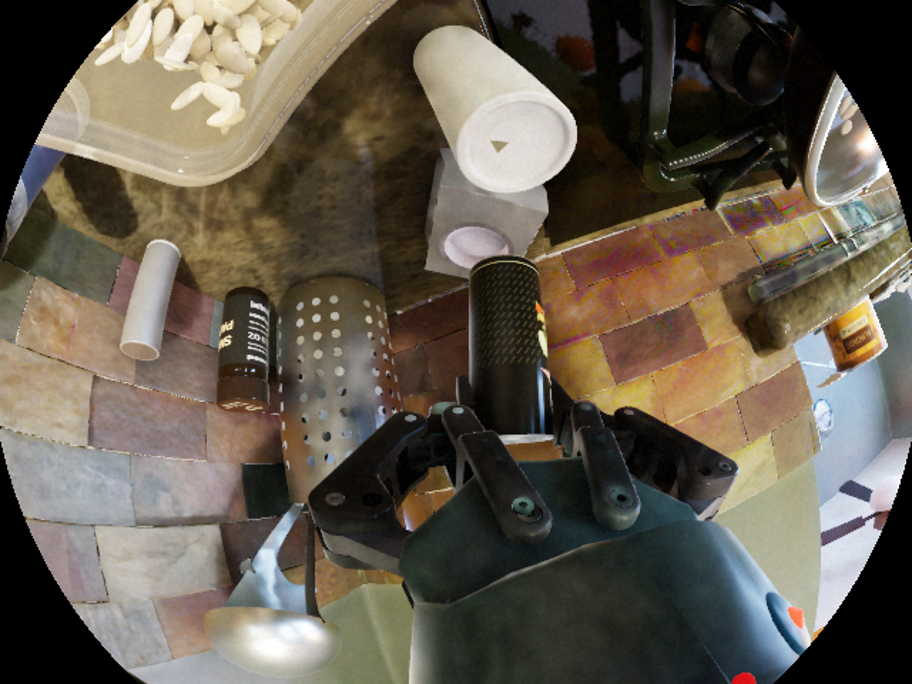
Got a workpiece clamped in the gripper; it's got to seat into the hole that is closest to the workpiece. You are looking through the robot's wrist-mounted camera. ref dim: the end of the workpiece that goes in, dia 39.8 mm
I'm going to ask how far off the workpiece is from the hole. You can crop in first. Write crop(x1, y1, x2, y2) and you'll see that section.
crop(310, 160, 700, 550)
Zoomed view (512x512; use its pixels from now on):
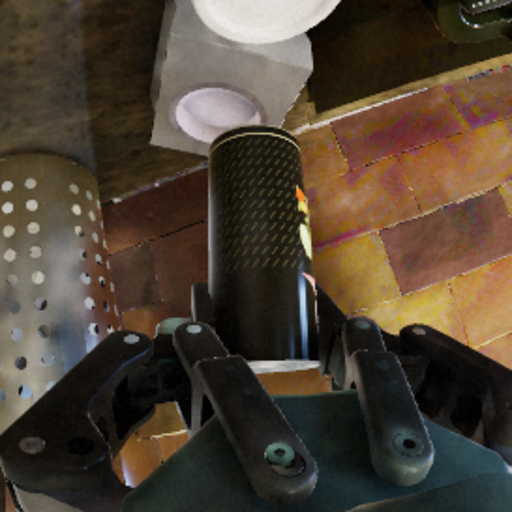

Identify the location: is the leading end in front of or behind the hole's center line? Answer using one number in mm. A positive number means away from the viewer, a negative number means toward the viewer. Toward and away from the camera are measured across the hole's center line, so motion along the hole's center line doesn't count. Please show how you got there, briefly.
Leading end at [254, 150], hole at [217, 118]
Gap along the axis ≈ 23.4 mm
Pushed straight in, it lands at [256, 111]
Its miss has a component of 9.9 px toward the viewer
Scale that way ≈ 1.42 px/mm
Offset = 9.9 / 1.42 = 7.0 mm
Final answer: -7.0

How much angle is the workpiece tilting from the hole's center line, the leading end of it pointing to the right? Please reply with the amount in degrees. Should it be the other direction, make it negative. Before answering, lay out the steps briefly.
Leading end at [254, 150]
50 mm back along its center line: [262, 260]
If it were straight, that would be at [247, 256]
The difference has a component of 16.0 px to the right
At about 2.63 px/mm, that's 16.0 / 2.63 = 6.1 mm
Its tail end leans asin(6.1 / 50) = 7° that way, so its leading end points to the left
Final answer: -7

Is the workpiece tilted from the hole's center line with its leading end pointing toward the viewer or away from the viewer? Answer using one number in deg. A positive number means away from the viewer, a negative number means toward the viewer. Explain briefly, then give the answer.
If it were straight, the workpiece would be seen about 52° from end-on
It's seen about 56° from end-on
Its tail end leans 56 - 52 = 4° away from the viewer, so its leading end points toward the viewer
Final answer: -4
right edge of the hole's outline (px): [259, 122]
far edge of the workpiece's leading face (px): [250, 174]
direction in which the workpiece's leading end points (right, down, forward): [0.00, -0.93, 0.37]
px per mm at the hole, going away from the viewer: 1.4
